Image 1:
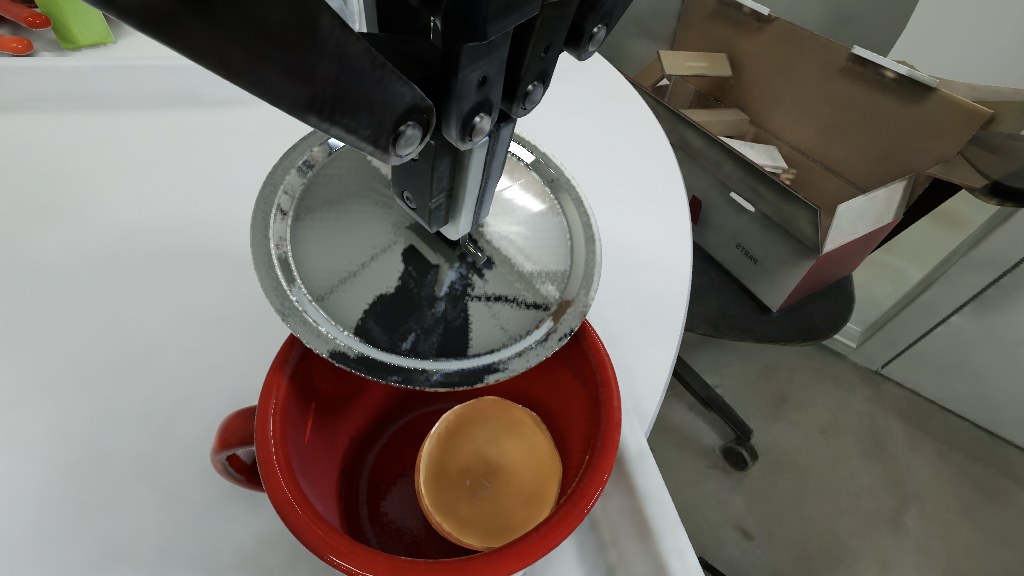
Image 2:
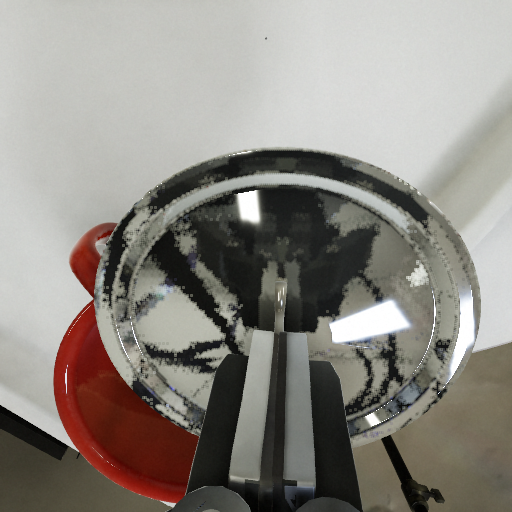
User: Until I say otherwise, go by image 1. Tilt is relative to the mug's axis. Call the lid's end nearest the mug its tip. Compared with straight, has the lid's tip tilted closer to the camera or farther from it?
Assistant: Farther from the camera.
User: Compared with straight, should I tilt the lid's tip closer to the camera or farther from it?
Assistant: Closer to the camera.
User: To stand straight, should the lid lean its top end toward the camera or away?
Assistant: away
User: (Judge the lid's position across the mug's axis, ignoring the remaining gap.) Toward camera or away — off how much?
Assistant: 44 mm away from the camera.
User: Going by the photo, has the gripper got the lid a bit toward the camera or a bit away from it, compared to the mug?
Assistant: A bit away from the camera, 44 mm.
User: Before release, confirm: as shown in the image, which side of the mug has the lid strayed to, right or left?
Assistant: Left
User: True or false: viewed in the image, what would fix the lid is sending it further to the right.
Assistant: True
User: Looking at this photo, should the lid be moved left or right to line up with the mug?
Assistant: It should be moved right.
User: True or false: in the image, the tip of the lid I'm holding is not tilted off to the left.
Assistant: False
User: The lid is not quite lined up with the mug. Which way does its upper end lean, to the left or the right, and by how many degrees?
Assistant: To the right, 6°
